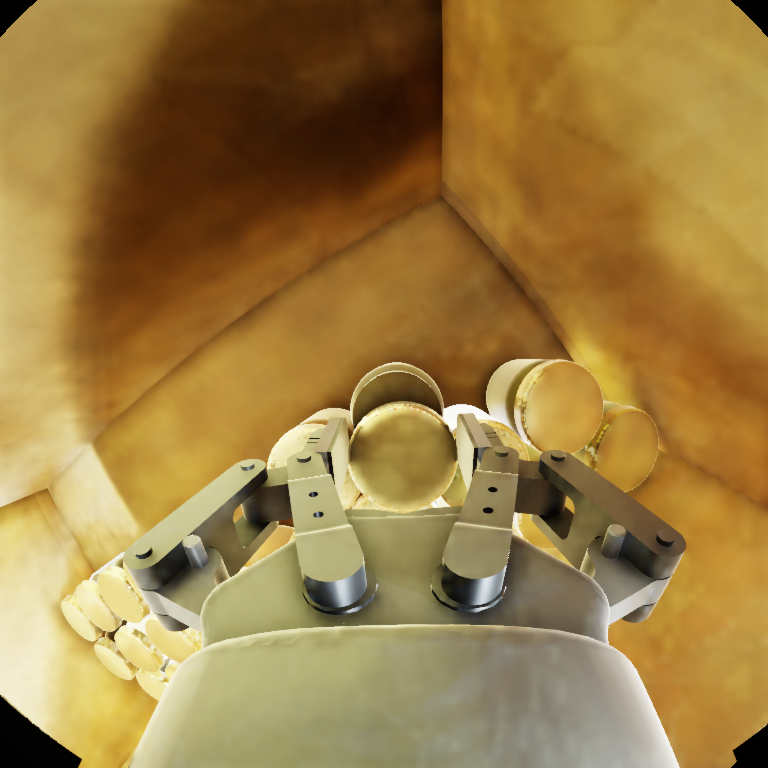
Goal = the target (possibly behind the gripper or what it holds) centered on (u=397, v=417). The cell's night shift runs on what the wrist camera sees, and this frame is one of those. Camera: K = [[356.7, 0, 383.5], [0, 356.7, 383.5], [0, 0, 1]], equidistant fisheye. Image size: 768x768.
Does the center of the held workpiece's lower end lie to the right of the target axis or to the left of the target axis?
Right
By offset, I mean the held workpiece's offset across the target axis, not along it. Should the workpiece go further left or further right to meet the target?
left
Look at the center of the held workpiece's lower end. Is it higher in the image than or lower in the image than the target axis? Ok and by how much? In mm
Lower, 17.2 mm
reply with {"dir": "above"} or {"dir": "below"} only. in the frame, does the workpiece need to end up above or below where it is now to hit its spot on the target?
{"dir": "above"}
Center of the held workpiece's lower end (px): (402, 455)
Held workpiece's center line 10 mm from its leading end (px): (402, 459)
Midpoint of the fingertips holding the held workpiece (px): (402, 439)
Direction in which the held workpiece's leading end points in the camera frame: [0.05, -0.01, 1.00]
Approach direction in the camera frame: [0.03, -0.07, 1.00]
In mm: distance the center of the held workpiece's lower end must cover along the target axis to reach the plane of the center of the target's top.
Unclear when looking along the axis: roughly 0 to 18 mm. A look from the side would settle it.
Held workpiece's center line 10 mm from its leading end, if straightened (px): (403, 461)
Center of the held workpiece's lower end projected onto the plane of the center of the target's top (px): (402, 452)
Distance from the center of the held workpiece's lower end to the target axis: 17.4 mm
